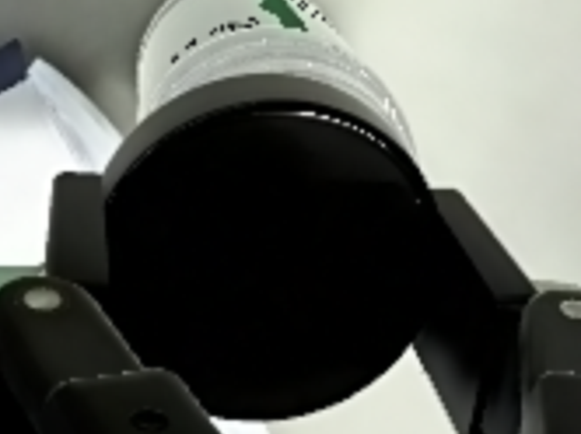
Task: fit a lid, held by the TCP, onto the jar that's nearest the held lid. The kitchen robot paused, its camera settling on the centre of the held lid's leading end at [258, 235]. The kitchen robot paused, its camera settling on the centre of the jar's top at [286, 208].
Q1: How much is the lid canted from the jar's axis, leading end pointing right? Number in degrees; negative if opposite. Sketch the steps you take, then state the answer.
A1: Leading end at [258, 235]
10 mm back along its center line: [267, 265]
If it were straight, that would be at [265, 260]
The difference has a component of 0.9 px right
At about 7.21 px/mm, that's 0.9 / 7.21 = 0.1 mm
Its rear end leans asin(0.1 / 10) = 1° that way, so its leading end points left
Final answer: -1
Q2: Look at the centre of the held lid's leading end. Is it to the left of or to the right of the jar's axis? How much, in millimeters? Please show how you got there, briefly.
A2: Leading end at [258, 235], jar at [286, 208]
Gap along the axis ≈ 9.1 mm
Pushed straight on, it lands at [253, 214]
Its miss has a component of 33.1 px left
Scale that way ≈ 6.48 px/mm
Offset = 33.1 / 6.48 = 5.1 mm
Final answer: 5.1 mm left
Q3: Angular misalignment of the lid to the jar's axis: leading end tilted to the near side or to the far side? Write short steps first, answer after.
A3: If it were straight, the lid would be seen about 21° from end-on
It's seen about 26° from end-on
Its rear end leans 26 - 21 = 5° to the far side, so its leading end points to the near side
Final answer: Near side
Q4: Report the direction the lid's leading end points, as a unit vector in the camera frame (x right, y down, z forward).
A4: [0.02, -0.29, 0.96]
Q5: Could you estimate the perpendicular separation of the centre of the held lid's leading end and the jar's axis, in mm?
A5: 5.1
